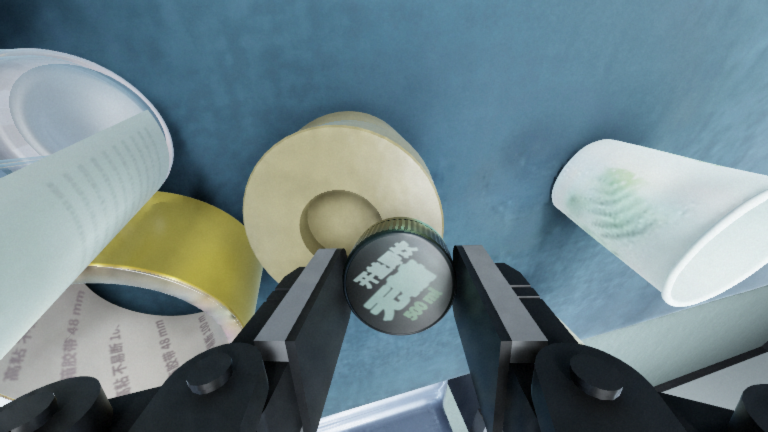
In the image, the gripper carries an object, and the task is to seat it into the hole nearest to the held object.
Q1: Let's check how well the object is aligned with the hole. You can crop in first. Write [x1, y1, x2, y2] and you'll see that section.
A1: [240, 60, 600, 420]
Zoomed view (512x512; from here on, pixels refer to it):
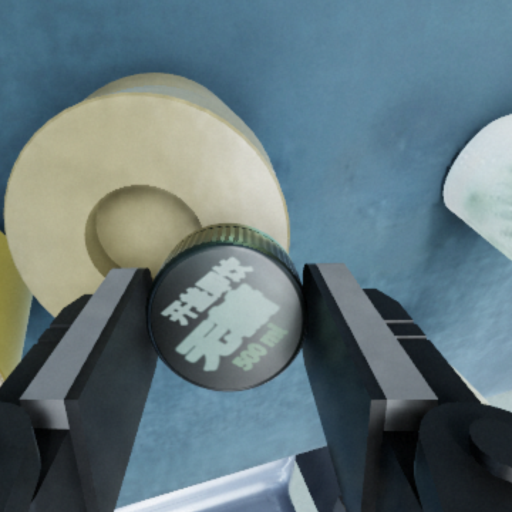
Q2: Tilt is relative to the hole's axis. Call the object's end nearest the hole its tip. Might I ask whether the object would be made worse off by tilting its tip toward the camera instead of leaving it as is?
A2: No
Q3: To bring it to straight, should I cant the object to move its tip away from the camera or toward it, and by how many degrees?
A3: Tip toward the camera, 9.8°
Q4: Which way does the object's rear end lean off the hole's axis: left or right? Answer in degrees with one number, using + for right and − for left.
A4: -2.5
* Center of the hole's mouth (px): x=144, y=243
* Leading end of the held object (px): x=228, y=290
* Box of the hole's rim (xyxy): [84, 185, 205, 295]
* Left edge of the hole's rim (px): x=84, y=229
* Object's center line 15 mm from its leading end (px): x=227, y=321
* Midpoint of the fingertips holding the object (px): x=227, y=326
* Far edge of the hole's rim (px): x=135, y=293
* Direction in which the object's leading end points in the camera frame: [0.07, -0.21, 0.98]
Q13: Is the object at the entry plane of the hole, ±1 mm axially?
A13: No
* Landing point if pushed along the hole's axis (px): x=228, y=252
